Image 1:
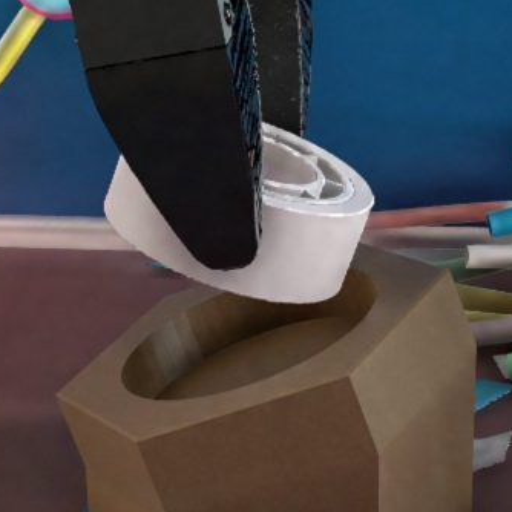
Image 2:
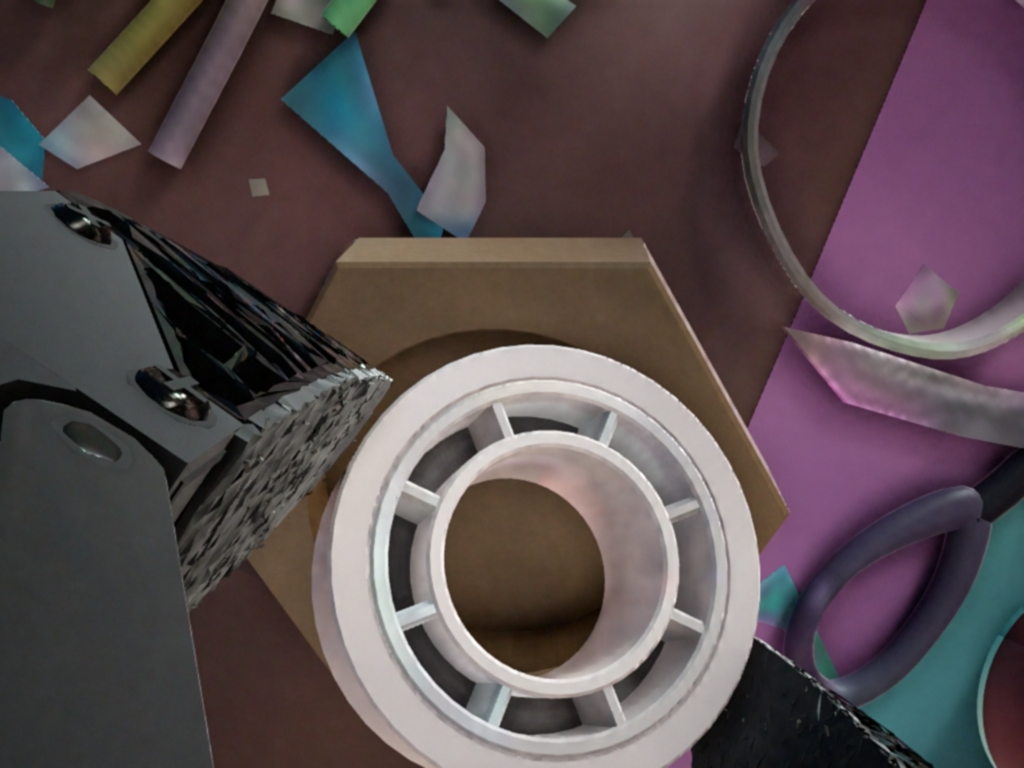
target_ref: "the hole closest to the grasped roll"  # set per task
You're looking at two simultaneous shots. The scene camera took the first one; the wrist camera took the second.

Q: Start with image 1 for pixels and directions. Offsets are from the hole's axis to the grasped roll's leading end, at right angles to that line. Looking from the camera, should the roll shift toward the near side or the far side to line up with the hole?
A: Far side
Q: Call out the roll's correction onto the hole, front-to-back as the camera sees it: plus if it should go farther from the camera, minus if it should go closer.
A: +3 mm
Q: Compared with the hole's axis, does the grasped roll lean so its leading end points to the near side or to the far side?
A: far side
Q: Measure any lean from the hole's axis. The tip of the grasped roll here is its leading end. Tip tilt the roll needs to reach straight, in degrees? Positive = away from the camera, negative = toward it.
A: -7°
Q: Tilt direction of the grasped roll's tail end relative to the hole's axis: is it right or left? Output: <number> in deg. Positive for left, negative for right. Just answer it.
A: -38
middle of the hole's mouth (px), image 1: [248, 331]
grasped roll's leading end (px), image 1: [222, 244]
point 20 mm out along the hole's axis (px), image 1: [215, 247]
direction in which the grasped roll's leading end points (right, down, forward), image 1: [-0.32, 0.89, 0.34]
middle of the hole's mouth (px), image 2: [495, 511]
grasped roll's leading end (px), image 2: [510, 577]
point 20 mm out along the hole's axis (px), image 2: [486, 577]
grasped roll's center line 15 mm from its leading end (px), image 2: [543, 564]
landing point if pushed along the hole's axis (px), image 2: [516, 508]
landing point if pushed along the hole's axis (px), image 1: [257, 332]
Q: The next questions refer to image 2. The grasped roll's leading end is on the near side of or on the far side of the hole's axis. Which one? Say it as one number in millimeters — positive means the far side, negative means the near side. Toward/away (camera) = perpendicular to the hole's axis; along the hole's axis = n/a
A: -1
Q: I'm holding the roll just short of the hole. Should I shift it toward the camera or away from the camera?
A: I should shift it away from the camera.
